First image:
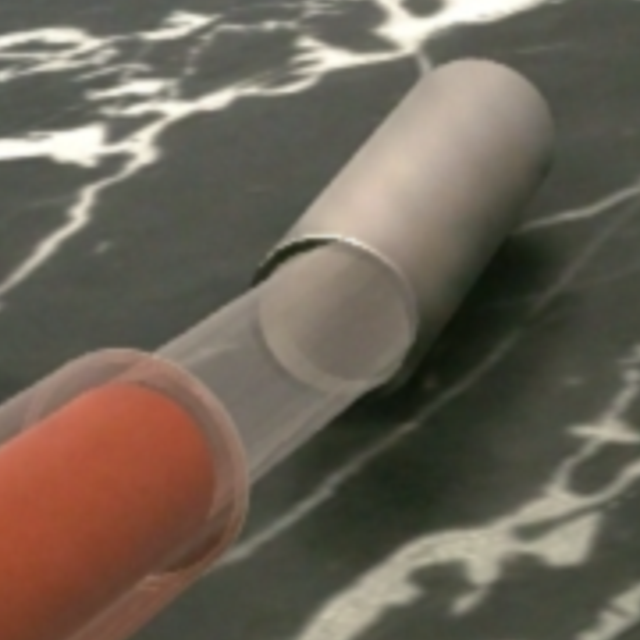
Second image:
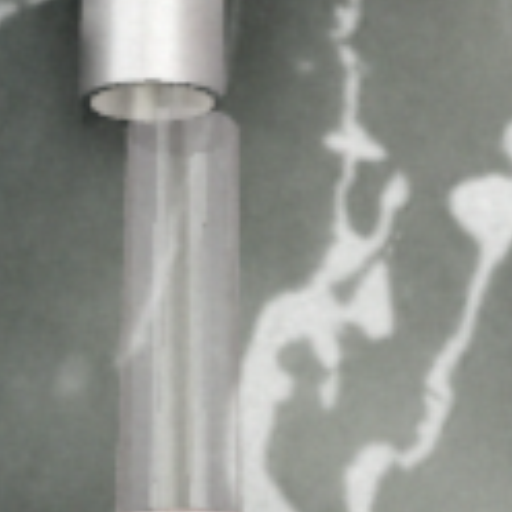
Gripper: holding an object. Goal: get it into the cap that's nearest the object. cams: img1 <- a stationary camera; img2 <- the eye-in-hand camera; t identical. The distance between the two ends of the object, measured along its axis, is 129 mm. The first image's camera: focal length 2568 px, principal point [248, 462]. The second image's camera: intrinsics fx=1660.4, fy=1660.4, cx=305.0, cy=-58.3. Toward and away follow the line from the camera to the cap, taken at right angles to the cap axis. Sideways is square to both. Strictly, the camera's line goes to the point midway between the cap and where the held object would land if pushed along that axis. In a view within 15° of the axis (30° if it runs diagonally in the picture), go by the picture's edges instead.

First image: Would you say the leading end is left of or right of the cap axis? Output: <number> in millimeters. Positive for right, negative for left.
0
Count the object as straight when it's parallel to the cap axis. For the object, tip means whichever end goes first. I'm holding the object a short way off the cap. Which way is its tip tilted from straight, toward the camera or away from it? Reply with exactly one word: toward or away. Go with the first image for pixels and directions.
away
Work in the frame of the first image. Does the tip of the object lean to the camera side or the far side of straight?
It leans to the far side, by 7°.
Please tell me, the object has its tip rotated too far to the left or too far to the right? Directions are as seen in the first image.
Too far to the right.
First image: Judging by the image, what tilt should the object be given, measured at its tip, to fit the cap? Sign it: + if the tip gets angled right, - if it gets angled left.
-7°
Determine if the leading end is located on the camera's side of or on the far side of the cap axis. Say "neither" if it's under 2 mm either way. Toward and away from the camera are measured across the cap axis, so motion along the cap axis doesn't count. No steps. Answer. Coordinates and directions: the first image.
camera's side
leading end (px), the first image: [349, 311]
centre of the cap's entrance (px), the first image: [333, 322]
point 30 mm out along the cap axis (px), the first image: [185, 515]
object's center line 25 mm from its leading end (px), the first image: [212, 412]
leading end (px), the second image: [182, 131]
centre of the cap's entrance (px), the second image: [152, 103]
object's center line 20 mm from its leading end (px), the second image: [180, 336]
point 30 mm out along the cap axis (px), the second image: [149, 424]
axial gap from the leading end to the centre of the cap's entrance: 4 mm
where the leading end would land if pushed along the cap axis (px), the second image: [182, 95]
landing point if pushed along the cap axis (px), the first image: [365, 291]
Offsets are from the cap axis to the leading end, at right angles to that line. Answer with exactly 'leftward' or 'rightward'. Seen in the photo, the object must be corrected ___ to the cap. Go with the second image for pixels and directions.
leftward
